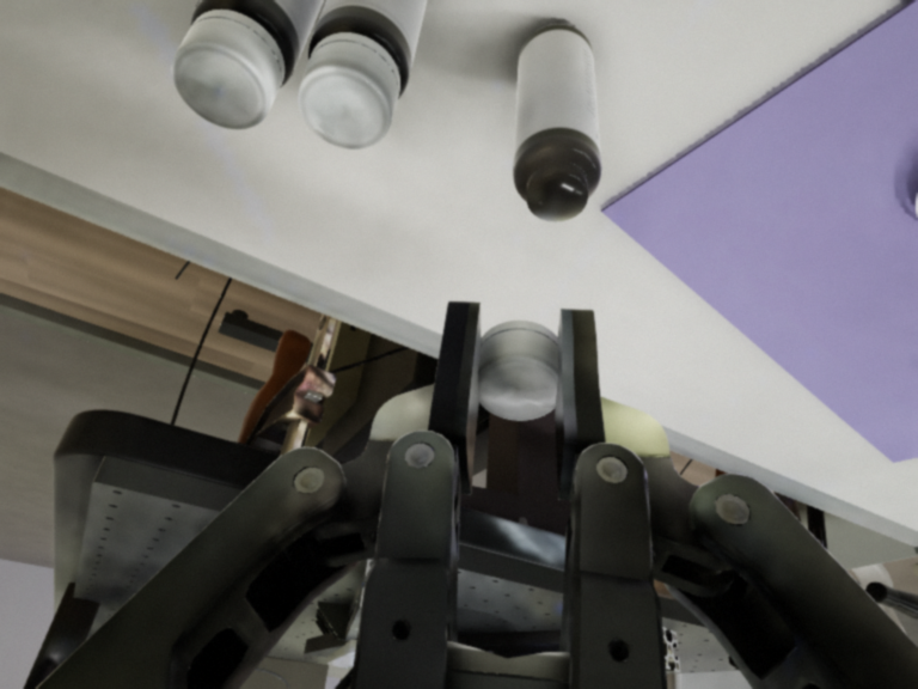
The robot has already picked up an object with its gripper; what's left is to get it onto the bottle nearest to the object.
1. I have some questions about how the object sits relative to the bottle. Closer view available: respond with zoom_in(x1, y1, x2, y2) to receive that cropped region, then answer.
zoom_in(320, 50, 700, 430)
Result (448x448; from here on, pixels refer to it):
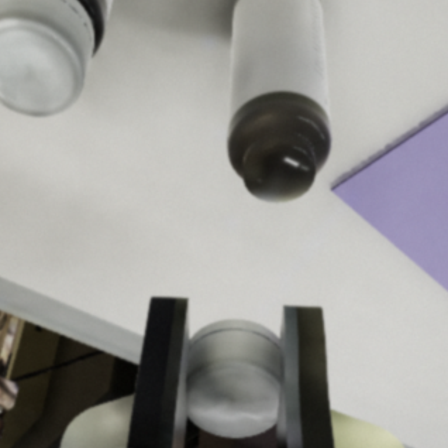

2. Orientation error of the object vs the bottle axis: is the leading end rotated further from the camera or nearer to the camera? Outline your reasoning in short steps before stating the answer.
If it were straight, the object would be seen about 56° from end-on
It's seen about 41° from end-on
Its back end leans 56 - 41 = 15° nearer to the camera, so its leading end points further from the camera
Answer: Further

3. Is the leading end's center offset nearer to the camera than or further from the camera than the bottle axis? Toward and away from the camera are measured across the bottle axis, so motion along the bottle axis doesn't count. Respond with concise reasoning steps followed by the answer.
Leading end at (235, 358), bottle at (279, 176)
Gap along the axis ≈ 39.5 mm
Pushed straight on, it lands at (239, 222)
Its miss has a component of 45.2 px further from the camera
Scale that way ≈ 3.16 px/mm
Offset = 45.2 / 3.16 = 14.3 mm
Answer: Further

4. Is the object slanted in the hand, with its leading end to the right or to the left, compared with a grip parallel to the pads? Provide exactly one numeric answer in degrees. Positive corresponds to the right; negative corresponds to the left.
0
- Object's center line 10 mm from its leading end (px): (233, 390)
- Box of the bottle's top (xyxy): [243, 147, 315, 203]
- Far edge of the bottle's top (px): (277, 203)
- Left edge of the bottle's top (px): (242, 177)
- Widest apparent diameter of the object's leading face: 101 px
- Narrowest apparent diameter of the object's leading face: 76 px
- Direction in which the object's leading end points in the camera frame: [0.11, -0.64, 0.76]
